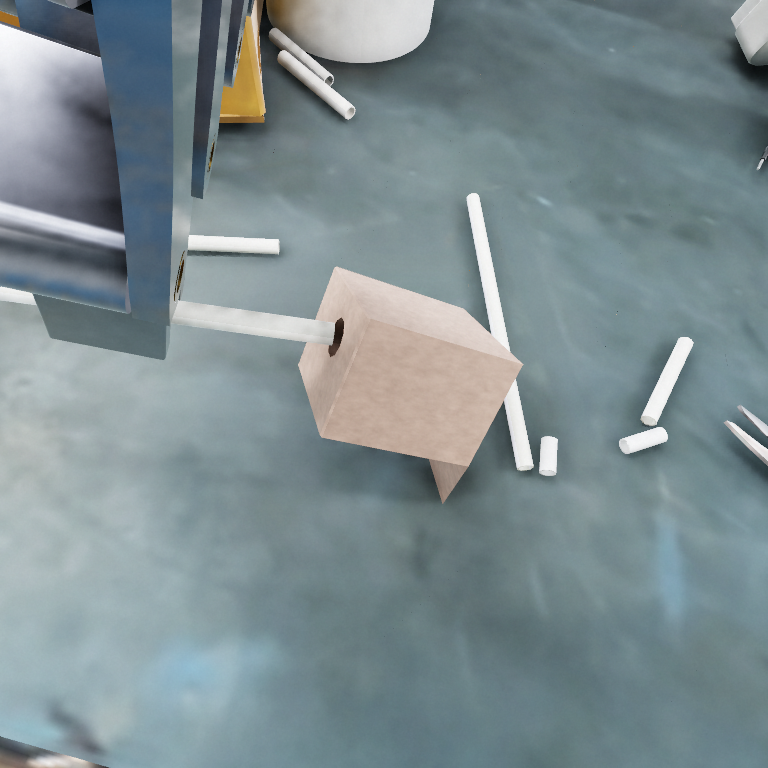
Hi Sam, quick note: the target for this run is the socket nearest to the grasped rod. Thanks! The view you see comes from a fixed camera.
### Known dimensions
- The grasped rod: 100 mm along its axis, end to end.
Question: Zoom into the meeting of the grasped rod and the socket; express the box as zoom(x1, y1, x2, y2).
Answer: zoom(200, 270, 380, 450)
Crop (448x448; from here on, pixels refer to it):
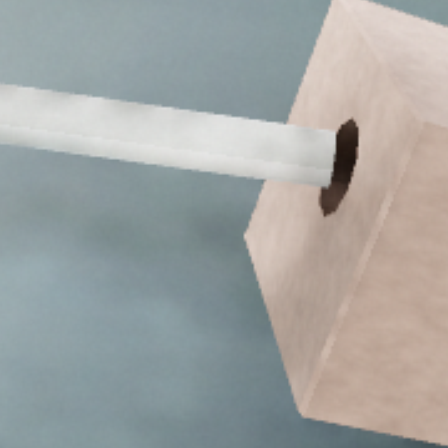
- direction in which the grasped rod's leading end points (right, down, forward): [0.98, 0.12, 0.16]
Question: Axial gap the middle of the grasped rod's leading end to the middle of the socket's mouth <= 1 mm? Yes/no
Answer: yes
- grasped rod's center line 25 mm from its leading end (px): (60, 121)
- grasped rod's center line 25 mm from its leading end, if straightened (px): (67, 85)
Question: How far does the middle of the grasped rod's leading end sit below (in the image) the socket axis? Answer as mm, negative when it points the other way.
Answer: -0.5
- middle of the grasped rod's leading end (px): (332, 159)
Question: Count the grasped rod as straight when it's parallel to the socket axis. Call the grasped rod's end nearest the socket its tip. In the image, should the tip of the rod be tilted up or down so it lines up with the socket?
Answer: down
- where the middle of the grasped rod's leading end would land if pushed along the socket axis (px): (339, 162)
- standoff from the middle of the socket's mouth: 0.8 mm
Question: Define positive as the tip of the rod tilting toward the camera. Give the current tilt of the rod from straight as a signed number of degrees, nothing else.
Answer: 13.7
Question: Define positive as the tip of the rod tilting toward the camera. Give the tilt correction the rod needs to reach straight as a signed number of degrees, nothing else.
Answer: -13.7
